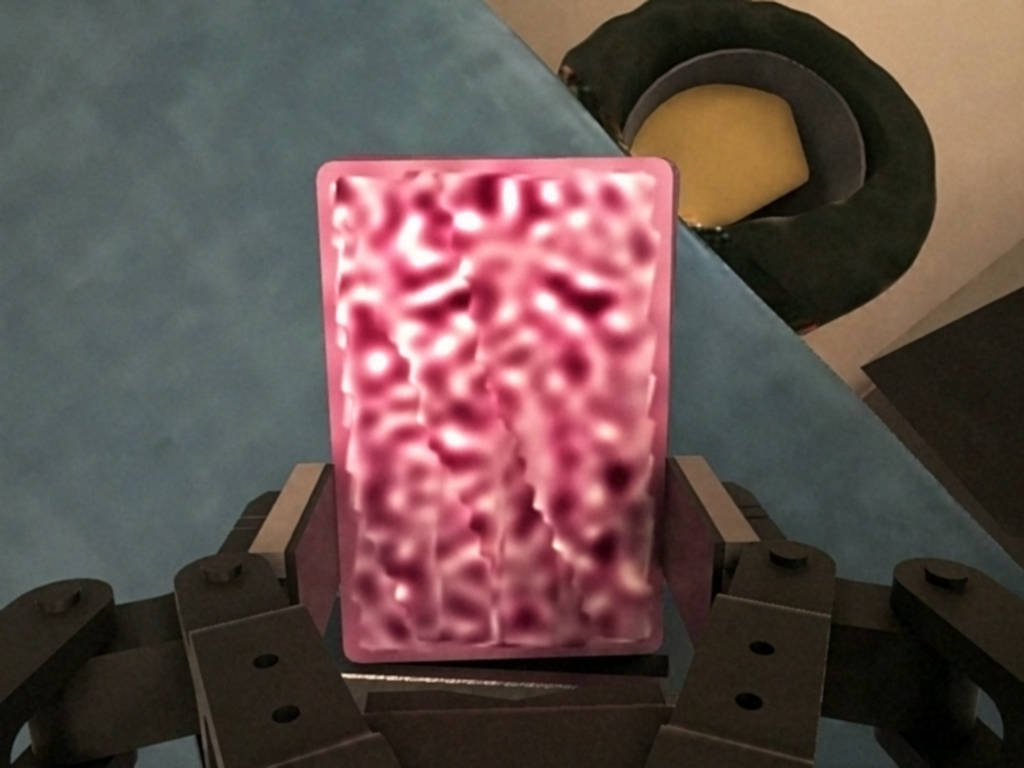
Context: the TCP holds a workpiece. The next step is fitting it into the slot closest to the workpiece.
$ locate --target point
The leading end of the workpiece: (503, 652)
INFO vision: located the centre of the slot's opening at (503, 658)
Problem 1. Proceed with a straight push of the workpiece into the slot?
Not yet. Twist the workpiece 7.9° clockwise, as seen from its tail end. Then push it straight in.
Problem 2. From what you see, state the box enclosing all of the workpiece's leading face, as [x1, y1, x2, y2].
[346, 642, 655, 663]
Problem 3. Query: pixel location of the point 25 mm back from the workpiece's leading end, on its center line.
(502, 527)
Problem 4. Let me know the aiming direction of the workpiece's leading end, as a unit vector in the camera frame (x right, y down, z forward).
[0.00, 0.98, 0.19]
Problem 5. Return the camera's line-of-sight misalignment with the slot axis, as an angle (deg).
60.7
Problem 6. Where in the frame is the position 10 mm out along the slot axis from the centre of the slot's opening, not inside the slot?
(503, 609)
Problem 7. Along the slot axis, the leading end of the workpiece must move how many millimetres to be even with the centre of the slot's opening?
0.9 mm
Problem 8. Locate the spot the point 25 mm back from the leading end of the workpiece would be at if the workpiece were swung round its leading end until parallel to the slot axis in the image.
(502, 527)
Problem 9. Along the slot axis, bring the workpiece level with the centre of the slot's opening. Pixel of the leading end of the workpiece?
(503, 656)
